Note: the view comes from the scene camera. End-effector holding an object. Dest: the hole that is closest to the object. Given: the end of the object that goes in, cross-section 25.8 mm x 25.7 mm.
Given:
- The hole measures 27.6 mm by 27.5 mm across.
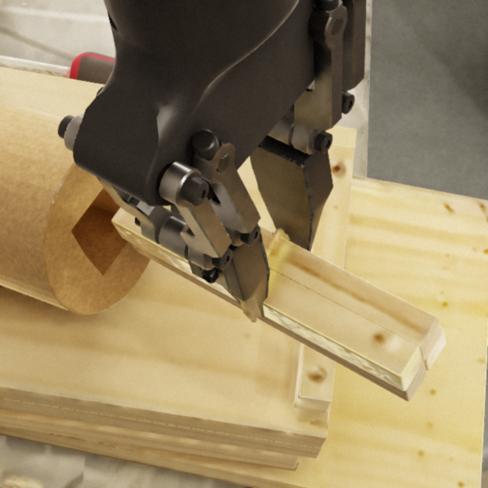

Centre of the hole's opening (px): (108, 226)
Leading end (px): (141, 207)
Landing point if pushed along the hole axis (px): (124, 202)
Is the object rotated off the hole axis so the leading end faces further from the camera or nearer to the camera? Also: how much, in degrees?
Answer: 7 degrees nearer
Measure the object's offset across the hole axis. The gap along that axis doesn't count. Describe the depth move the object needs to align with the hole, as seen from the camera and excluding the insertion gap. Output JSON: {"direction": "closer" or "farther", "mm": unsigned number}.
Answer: {"direction": "closer", "mm": 5.2}
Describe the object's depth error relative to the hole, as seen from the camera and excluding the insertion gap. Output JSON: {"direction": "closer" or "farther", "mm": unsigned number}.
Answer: {"direction": "farther", "mm": 5.2}
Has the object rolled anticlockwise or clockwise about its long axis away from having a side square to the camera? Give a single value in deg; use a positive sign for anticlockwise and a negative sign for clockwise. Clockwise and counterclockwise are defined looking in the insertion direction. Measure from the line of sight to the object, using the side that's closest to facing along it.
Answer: -16
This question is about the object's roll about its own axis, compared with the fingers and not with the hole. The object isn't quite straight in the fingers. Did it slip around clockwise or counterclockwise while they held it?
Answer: It slipped around counterclockwise, 8 degrees.
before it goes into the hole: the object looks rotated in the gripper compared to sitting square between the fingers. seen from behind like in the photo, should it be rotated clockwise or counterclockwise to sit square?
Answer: clockwise
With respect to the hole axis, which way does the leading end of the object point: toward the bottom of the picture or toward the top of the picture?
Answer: Up
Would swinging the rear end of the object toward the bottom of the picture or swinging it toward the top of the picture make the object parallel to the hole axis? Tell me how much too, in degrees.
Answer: 10 degrees up
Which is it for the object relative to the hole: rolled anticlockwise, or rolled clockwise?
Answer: Anticlockwise
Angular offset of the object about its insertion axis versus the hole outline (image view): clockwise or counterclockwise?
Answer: counterclockwise
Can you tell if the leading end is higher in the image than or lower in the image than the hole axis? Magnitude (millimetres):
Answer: 9.6 mm higher
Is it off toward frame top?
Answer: Yes
